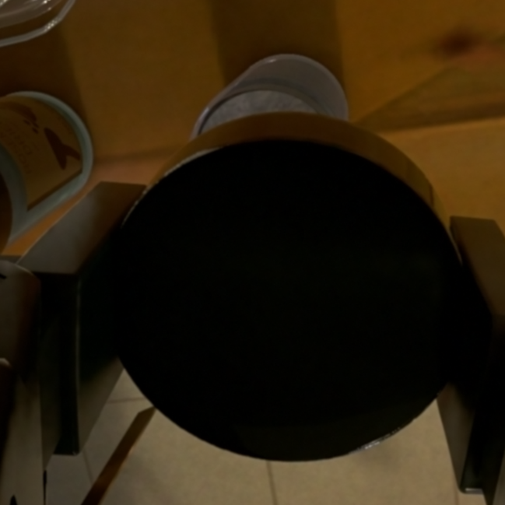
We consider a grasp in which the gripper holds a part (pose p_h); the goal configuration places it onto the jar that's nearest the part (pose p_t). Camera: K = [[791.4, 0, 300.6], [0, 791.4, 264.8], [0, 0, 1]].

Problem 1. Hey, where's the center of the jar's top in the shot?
(266, 162)
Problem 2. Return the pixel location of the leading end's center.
(291, 272)
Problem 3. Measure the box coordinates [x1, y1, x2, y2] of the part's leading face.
[129, 110, 456, 407]
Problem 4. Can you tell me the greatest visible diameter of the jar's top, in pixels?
144 px
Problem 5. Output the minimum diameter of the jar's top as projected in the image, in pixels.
137 px
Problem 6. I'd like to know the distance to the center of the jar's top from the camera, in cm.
20.5 cm
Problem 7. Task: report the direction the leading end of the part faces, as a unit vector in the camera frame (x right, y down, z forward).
[0.06, -0.43, 0.90]
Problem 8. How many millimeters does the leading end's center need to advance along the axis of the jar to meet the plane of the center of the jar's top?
Hard to tell from nearly end-on: about 81 to 103 mm. A side view would help.
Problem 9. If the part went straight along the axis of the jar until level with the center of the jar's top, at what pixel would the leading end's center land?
(316, 139)
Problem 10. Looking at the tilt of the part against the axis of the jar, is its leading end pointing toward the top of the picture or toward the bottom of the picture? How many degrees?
Up, 6°
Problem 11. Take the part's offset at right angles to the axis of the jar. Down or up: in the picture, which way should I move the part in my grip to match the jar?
down
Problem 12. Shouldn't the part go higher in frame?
No
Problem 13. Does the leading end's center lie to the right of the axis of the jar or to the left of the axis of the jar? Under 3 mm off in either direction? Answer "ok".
Right
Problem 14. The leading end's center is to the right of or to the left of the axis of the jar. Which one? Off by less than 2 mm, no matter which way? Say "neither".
Right
